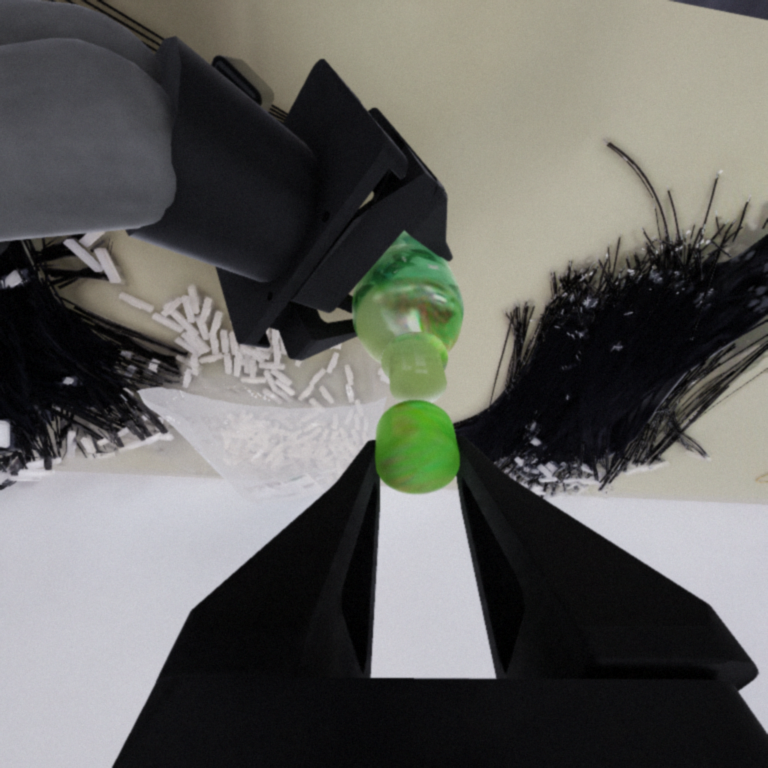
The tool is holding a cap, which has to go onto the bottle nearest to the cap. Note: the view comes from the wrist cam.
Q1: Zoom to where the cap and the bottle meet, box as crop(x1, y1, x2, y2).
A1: crop(300, 280, 510, 490)
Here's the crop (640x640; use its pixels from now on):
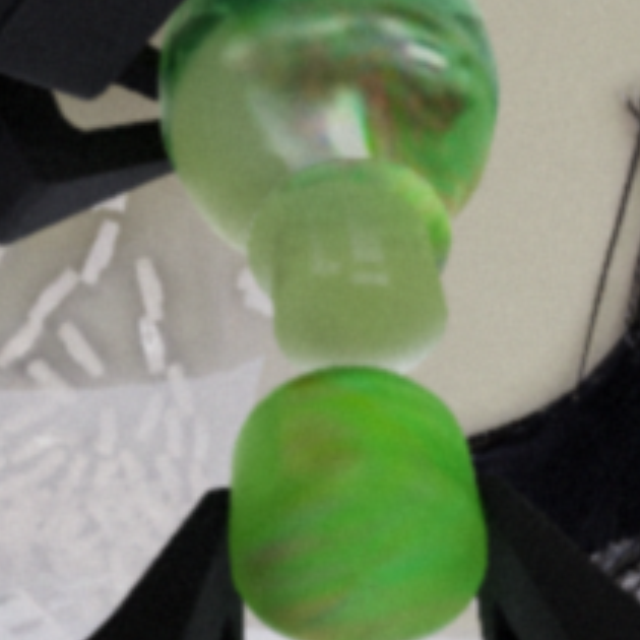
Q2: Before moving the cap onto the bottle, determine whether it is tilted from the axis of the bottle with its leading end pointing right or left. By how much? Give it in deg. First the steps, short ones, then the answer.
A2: Leading end at [348, 460]
10 mm back along its center line: [353, 513]
If it were straight, that would be at [355, 525]
The difference has a component of 0.7 px left
At about 8.33 px/mm, that's 0.7 / 8.33 = 0.1 mm
Its tail end leans asin(0.1 / 10) = 1° that way, so its leading end points right
So: 1 deg right
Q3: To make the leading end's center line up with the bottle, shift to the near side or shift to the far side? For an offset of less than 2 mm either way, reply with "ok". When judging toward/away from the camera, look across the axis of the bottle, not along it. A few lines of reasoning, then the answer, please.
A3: Leading end at [348, 460], bottle at [360, 324]
Gap along the axis ≈ 18.9 mm
Pushed straight on, it lands at [337, 358]
Its miss has a component of 30.7 px to the far side
Scale that way ≈ 5.12 px/mm
Offset = 30.7 / 5.12 = 6.0 mm
So: Near side
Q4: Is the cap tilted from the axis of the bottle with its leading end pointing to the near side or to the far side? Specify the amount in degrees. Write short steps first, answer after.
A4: If it were straight, the cap would be seen about 51° from end-on
It's seen about 39° from end-on
Its tail end leans 51 - 39 = 12° to the near side, so its leading end points to the far side
So: 12 deg to the far side
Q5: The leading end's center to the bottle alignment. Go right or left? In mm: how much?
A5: 3.8 mm right
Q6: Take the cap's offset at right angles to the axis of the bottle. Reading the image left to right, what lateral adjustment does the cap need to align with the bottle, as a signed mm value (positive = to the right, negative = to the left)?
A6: +3.8 mm
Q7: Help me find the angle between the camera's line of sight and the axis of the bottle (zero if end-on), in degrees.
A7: 43
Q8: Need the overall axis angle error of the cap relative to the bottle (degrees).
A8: 12
